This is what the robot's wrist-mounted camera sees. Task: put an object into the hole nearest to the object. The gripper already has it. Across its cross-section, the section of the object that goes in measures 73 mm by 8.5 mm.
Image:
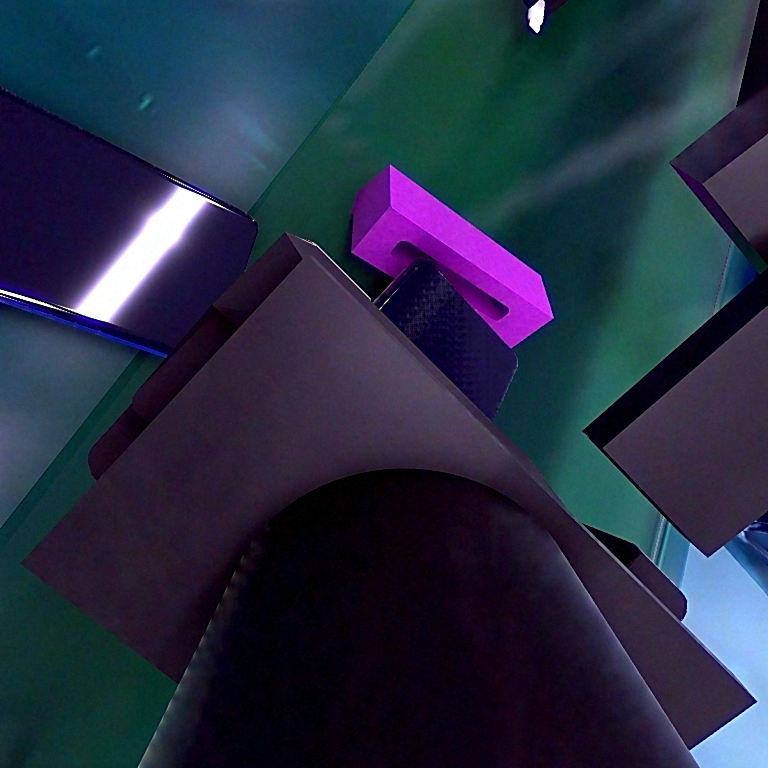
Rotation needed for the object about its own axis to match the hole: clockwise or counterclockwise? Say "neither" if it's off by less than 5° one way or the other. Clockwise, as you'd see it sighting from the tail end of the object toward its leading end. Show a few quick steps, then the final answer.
Across its leading end, its midline runs from (421, 260) to (513, 359)
Matched to the hole, that would run from (421, 259) to (513, 359)
So it's rolled about 0°
So: neither

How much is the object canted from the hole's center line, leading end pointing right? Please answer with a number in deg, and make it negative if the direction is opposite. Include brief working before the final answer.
Leading end at (468, 310)
30 mm back along its center line: (446, 343)
If it were straight, that would be at (475, 356)
The difference has a component of 26.7 px left
At about 2.25 px/mm, that's 26.7 / 2.25 = 11.9 mm
Its tail end leans asin(11.9 / 30) = 23° that way, so its leading end points right
So: +23

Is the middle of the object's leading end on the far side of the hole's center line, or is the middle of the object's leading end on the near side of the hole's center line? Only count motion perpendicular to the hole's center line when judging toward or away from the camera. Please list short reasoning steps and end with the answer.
Leading end at (468, 310), hole at (453, 283)
Gap along the axis ≈ 18.1 mm
Pushed straight in, it lands at (464, 286)
Its miss has a component of 4.8 px to the far side
Scale that way ≈ 1.5 px/mm
Offset = 4.8 / 1.5 = 3.2 mm
So: Far side

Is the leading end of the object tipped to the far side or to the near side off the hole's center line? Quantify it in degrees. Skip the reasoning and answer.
16° to the far side

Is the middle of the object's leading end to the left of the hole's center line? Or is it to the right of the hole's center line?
Right

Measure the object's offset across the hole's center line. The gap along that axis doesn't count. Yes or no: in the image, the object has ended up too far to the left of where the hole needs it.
No

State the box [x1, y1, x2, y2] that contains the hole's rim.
[391, 243, 508, 318]

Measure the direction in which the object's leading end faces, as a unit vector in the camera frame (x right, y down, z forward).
[0.44, -0.59, 0.67]

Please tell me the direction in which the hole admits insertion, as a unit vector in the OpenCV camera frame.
[0.00, -0.78, 0.63]

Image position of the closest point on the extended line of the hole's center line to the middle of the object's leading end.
(457, 307)
